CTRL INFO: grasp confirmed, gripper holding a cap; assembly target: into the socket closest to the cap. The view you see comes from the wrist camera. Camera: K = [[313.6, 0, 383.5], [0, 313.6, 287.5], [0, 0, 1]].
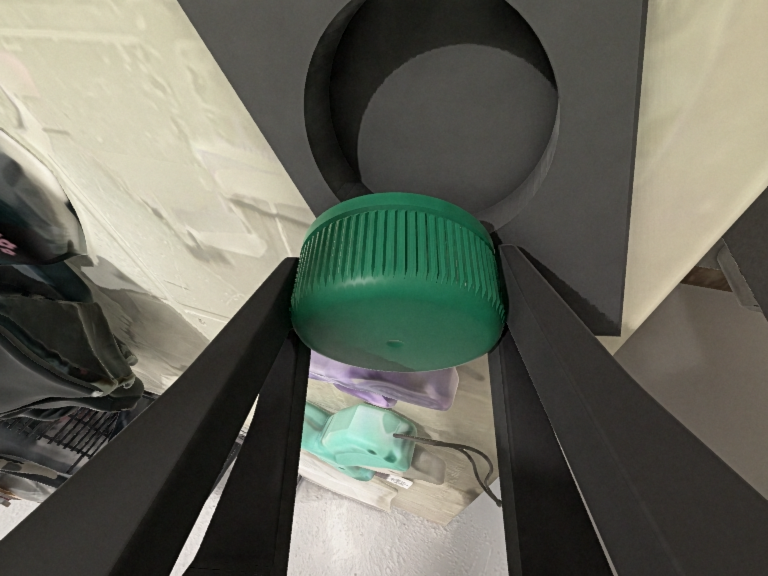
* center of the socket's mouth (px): (417, 148)
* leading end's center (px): (396, 266)
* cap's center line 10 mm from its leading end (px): (395, 303)
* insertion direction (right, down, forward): [0.33, -0.72, 0.61]
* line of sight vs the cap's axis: 54 deg
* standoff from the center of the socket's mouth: 8 mm
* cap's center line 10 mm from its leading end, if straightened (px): (382, 298)
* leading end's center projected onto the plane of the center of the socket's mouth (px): (405, 245)

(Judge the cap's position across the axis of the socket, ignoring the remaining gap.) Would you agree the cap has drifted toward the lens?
No

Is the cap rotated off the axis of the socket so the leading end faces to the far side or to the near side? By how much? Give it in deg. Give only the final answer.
3 deg to the near side

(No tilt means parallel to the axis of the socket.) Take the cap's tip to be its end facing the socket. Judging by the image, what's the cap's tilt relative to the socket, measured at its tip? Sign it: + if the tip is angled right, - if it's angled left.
-18°

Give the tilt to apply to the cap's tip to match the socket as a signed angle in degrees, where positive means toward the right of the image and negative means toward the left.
+18°
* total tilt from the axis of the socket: 18 deg
